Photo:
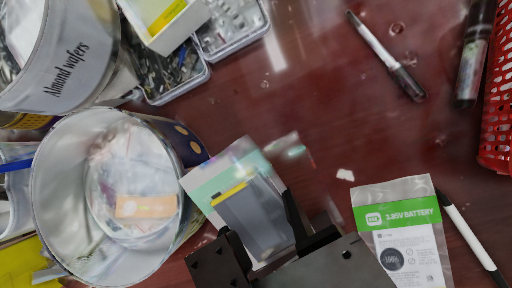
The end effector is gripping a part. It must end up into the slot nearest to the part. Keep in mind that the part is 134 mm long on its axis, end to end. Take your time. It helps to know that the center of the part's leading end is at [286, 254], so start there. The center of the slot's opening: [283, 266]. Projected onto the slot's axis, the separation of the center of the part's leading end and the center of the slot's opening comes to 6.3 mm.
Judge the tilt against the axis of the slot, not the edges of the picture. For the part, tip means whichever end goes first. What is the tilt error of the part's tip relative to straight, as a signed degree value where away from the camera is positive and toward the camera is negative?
+17°
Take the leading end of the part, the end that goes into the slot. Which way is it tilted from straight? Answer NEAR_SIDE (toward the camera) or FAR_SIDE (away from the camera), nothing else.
FAR_SIDE
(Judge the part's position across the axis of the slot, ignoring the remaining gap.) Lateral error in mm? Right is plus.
8.9 mm
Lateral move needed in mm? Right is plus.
-8.9 mm
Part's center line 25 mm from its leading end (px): [273, 238]
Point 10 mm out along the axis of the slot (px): [277, 258]
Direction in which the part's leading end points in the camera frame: [0.57, 0.80, 0.19]
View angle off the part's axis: 51°
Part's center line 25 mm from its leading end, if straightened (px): [271, 236]
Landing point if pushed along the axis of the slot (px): [290, 259]
